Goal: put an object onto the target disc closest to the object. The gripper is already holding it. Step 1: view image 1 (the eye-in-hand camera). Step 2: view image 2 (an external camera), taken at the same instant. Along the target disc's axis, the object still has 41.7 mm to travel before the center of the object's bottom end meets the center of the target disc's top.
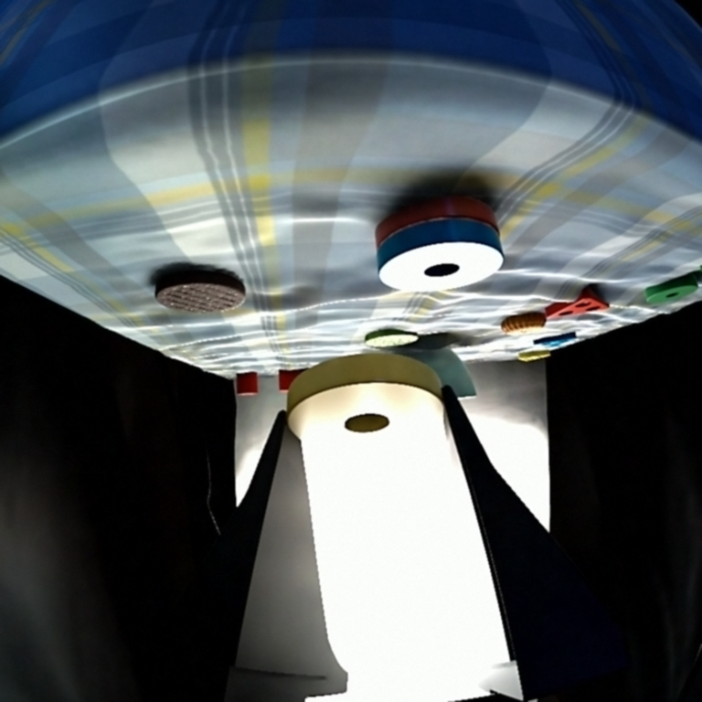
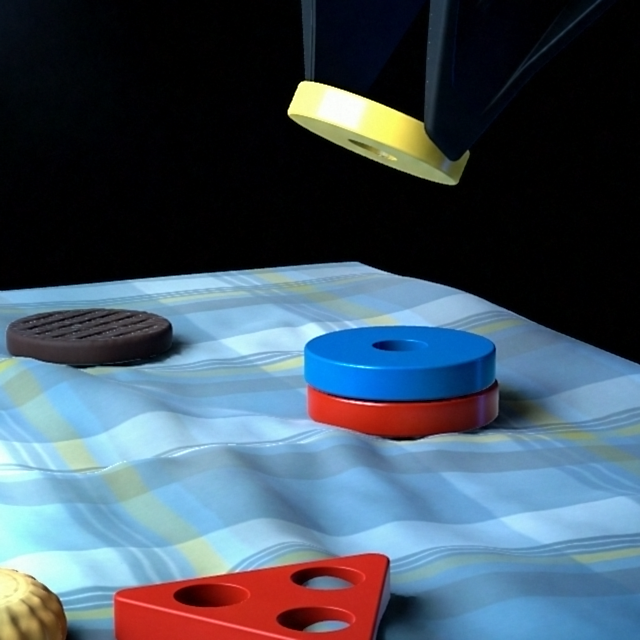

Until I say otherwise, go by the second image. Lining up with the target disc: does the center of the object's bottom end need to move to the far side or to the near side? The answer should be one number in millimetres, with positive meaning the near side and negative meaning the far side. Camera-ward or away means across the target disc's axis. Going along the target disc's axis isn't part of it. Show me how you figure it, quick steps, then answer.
The second image: leading end at (371, 149), target disc at (399, 345)
The first image: leading end at (364, 397), target disc at (441, 270)
Let g be the gap along the axis, d the offset away from the second image's camera, and s the offset to the right in the second image
s ≈ -6.6 mm
In the second image it looks 47.7 mm out along the axis: 0.98 g + 0.22 d = 47.7
In the first image it looks -27.0 mm across the axis (right is positive): -0.7 d + 0.71 s = -27.0
Solving: g = 41.5 mm, d = 31.9 mm
Answer: 31.9
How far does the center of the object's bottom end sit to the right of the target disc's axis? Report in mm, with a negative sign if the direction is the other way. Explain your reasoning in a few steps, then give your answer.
Leading end at (371, 149), target disc at (399, 345)
Gap along the axis ≈ 41.7 mm
Pushed straight on, it lands at (372, 316)
Its miss has a component of 27.3 px left
Scale that way ≈ 4.15 px/mm
Offset = 27.3 / 4.15 = 6.6 mm
Answer: -6.6
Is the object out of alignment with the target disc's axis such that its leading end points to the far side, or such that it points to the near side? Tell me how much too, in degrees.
near side, 14°
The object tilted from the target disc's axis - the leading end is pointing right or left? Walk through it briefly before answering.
Leading end at (371, 149)
10 mm back along its center line: (387, 112)
If it were straight, that would be at (371, 108)
The difference has a component of 15.8 px right
At about 4.11 px/mm, that's 15.8 / 4.11 = 3.8 mm
Its rear end leans asin(3.8 / 10) = 22° that way, so its leading end points left
Answer: left
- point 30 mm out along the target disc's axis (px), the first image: (453, 354)
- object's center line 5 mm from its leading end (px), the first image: (365, 412)
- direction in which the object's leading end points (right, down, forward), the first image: [-0.05, -0.80, 0.59]
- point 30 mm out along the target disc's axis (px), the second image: (399, 218)
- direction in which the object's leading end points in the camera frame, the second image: [-0.38, 0.92, -0.03]
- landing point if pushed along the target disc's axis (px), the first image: (353, 264)
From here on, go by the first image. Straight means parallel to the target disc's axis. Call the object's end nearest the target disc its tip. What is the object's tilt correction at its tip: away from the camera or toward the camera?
The tip needs 26° toward the camera.
